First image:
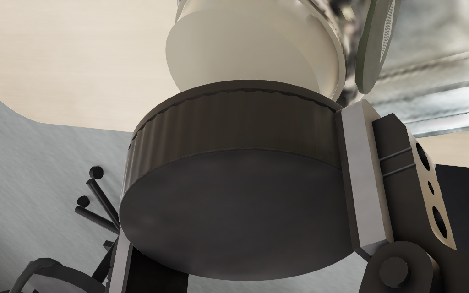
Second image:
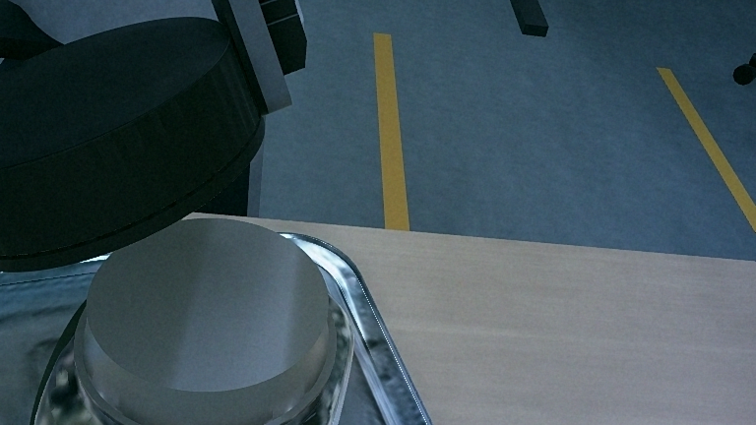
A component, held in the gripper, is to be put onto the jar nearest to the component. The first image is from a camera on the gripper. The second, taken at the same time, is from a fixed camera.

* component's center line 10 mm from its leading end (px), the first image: (247, 195)
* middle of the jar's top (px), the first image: (239, 81)
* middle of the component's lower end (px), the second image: (114, 172)
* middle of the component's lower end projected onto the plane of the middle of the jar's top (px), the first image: (293, 80)

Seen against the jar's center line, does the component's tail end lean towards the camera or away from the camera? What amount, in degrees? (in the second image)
12.0° away
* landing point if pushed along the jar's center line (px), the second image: (124, 293)

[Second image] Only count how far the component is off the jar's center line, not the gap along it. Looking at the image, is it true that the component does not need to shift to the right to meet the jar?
No

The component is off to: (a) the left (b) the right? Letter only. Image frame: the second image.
a
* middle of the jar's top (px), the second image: (211, 295)
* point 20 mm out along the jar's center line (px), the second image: (212, 231)

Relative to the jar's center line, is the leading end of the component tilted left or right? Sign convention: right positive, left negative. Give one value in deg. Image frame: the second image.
20.9

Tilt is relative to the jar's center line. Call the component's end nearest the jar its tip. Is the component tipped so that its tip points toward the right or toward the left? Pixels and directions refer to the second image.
Its tip points toward the right.
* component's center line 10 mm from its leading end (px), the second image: (93, 129)
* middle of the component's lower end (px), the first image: (247, 163)

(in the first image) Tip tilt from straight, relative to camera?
8.9° away from the camera.

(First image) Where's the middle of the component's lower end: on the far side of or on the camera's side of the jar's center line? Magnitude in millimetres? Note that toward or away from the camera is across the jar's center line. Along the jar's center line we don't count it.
13.3 mm to the camera's side

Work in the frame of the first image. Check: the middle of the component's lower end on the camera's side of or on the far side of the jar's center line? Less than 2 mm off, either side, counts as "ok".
camera's side
